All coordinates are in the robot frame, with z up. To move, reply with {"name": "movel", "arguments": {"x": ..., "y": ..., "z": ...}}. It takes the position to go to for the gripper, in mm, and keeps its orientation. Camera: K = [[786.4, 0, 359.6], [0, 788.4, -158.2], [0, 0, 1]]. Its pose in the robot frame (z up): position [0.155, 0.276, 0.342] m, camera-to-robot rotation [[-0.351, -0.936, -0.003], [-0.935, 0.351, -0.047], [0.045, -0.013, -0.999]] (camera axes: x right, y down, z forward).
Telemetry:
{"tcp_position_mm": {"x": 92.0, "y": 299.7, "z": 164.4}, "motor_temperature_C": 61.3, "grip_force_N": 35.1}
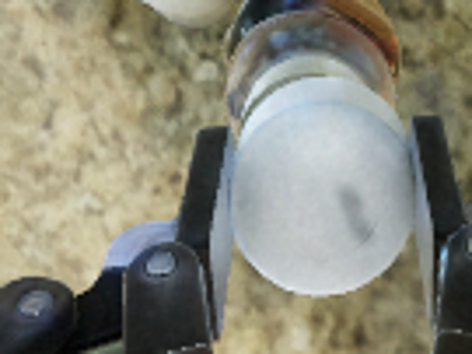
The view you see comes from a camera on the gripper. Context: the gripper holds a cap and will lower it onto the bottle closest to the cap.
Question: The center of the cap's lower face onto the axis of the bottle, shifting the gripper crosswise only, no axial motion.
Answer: {"name": "movel", "arguments": {"x": 93.3, "y": 303.6, "z": 164.4}}
